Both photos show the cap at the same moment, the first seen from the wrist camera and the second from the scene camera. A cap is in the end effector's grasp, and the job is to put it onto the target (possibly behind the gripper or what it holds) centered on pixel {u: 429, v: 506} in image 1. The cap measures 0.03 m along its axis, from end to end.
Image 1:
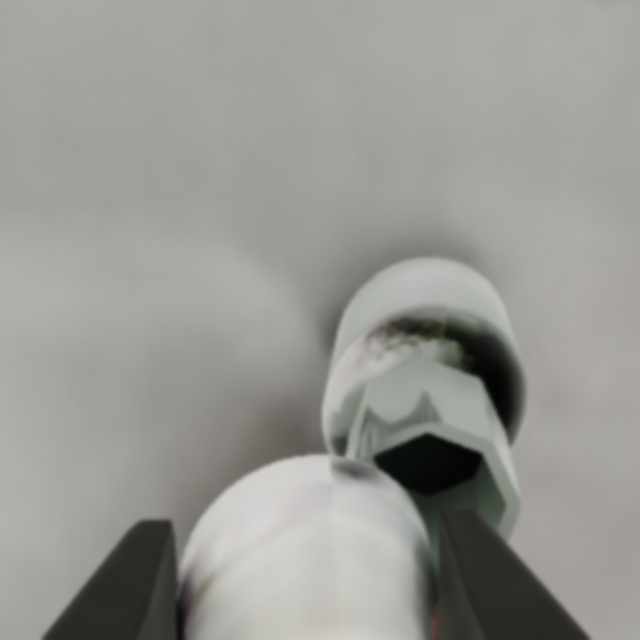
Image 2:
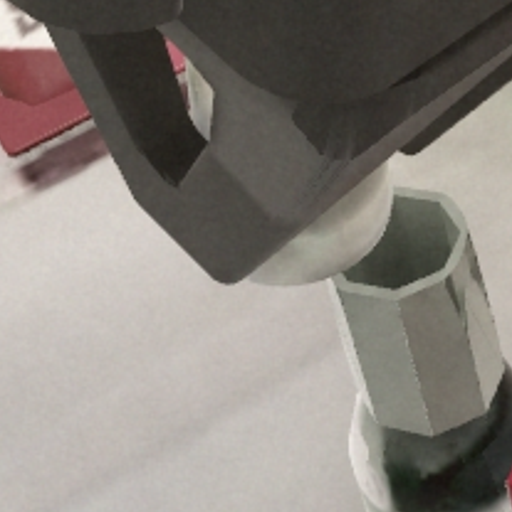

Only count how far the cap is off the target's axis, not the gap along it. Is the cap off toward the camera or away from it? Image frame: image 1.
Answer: away

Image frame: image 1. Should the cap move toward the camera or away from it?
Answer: toward

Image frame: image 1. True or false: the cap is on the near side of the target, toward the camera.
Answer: False

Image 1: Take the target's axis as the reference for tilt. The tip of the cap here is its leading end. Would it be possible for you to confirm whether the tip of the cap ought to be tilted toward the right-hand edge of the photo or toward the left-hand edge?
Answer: It ought to be tilted toward the right-hand edge.

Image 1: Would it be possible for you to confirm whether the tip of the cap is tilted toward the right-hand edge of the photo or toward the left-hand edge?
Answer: It is tilted toward the left-hand edge.

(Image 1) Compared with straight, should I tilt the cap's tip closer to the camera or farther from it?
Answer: Farther from the camera.

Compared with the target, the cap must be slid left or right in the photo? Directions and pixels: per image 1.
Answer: Right
